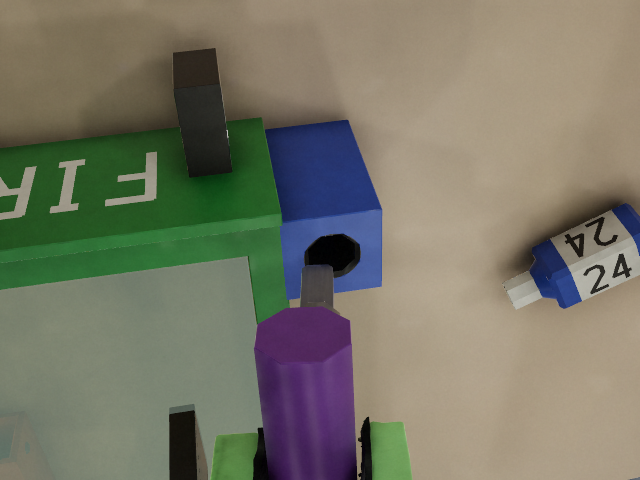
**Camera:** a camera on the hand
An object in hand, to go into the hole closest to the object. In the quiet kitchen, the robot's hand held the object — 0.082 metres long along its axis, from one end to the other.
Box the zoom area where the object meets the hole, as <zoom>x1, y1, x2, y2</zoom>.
<zoom>200, 190, 400, 390</zoom>
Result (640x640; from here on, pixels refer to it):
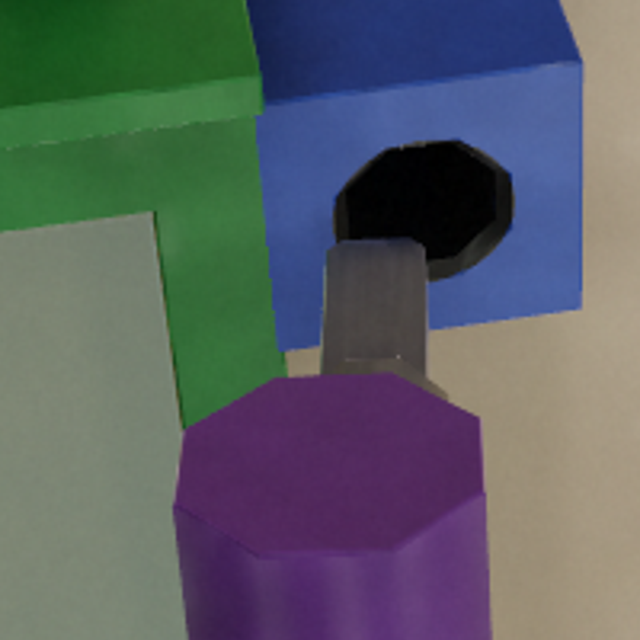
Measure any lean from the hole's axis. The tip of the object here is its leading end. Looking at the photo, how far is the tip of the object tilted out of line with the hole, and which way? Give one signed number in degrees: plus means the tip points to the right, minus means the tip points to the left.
7°
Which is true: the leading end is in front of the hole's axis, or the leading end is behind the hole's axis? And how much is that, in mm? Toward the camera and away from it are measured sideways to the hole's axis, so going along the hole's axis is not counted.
3.4 mm in front
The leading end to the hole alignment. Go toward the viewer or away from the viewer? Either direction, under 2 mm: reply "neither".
away
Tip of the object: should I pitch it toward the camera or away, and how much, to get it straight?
Toward, 12°
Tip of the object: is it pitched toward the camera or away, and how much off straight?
Away, 12°
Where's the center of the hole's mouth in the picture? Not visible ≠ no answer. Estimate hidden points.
(424, 213)
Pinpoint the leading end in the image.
(378, 269)
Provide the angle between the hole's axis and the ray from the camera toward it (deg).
41
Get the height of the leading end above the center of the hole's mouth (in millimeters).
9.4
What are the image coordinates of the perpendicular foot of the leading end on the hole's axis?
(443, 284)
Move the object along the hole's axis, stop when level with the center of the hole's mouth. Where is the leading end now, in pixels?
(360, 198)
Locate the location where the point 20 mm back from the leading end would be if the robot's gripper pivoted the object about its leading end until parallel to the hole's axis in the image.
(419, 440)
